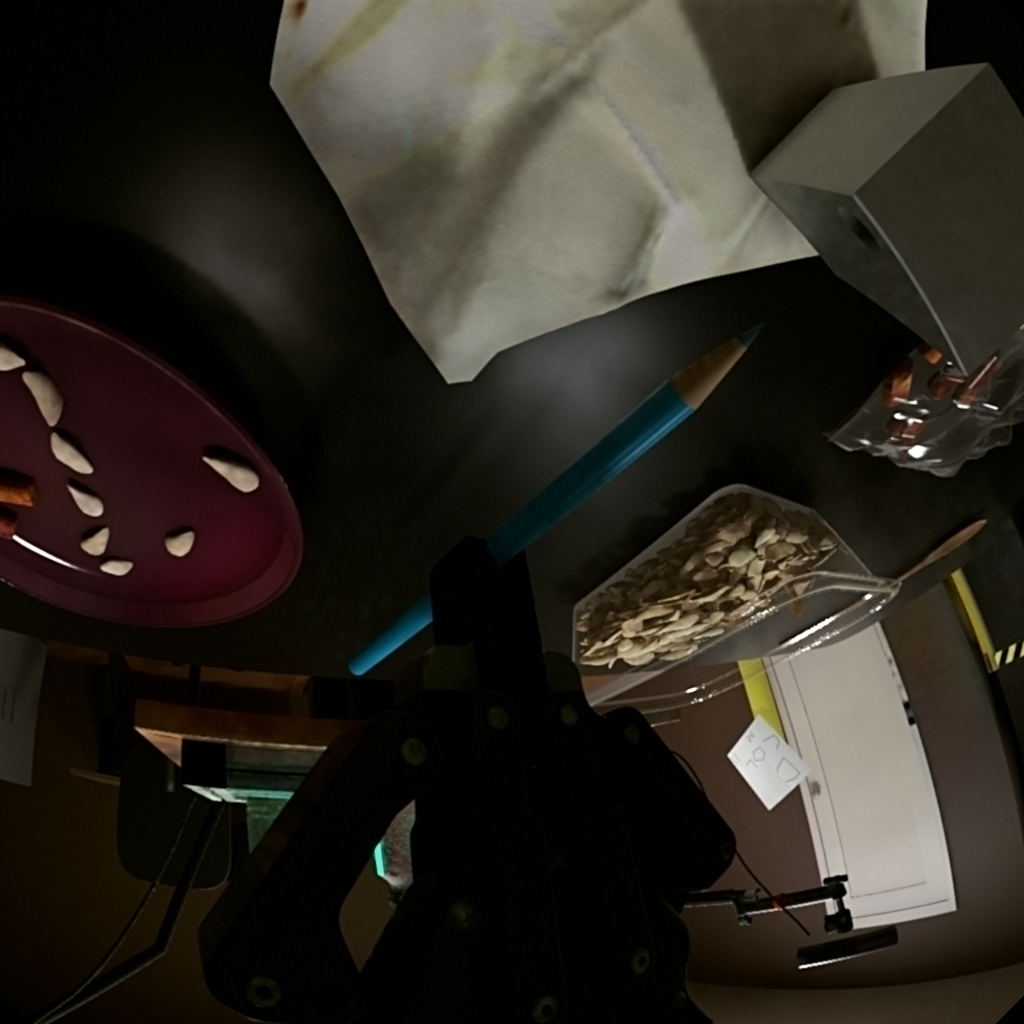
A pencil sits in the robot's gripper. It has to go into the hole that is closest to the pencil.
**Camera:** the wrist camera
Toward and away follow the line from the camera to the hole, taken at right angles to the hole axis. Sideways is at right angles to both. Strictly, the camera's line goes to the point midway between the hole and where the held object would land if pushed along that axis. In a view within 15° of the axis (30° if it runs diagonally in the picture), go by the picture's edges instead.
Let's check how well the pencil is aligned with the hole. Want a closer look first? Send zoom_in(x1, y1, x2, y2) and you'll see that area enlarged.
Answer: zoom_in(620, 200, 900, 480)
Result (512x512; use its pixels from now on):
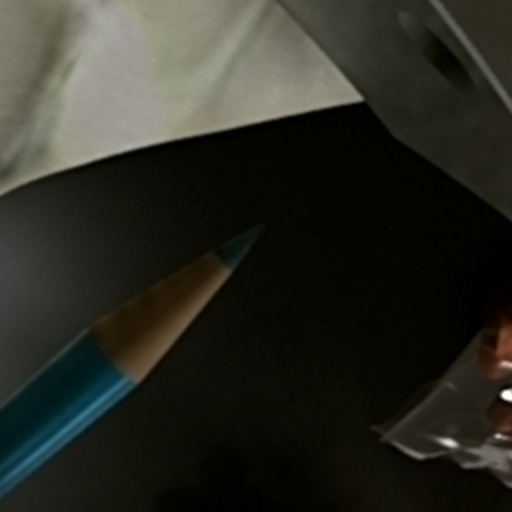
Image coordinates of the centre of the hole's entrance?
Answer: (438, 55)
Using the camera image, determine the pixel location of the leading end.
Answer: (269, 220)
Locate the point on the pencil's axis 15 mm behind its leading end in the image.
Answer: (153, 321)
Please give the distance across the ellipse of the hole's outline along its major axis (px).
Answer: 117
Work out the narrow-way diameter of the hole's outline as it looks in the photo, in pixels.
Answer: 24
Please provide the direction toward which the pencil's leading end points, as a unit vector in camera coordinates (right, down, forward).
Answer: [0.58, -0.52, -0.62]
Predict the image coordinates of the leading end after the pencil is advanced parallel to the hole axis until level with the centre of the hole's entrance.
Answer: (438, 61)
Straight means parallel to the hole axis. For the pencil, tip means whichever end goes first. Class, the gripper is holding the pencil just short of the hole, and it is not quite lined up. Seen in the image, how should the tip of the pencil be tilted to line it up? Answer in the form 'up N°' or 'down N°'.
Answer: up 1.6°
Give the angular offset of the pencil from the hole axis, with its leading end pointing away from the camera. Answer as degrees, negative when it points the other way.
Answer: 0.8
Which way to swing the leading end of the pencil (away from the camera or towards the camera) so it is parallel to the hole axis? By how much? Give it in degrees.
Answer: 0.8° towards
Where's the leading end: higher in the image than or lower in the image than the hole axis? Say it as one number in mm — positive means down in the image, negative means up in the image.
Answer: 0.4
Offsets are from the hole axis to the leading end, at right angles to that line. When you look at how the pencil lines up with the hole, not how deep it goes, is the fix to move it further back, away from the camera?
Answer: No
